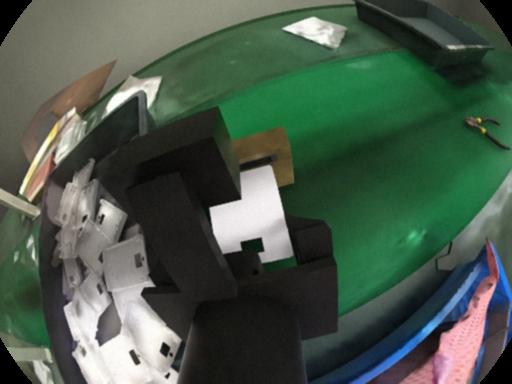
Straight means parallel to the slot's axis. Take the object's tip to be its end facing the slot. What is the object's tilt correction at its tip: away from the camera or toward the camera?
The tip needs 7° away from the camera.
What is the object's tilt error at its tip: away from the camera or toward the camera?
The tip is off by 7° toward the camera.
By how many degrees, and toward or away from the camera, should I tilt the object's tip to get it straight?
7 degrees, away from the camera.
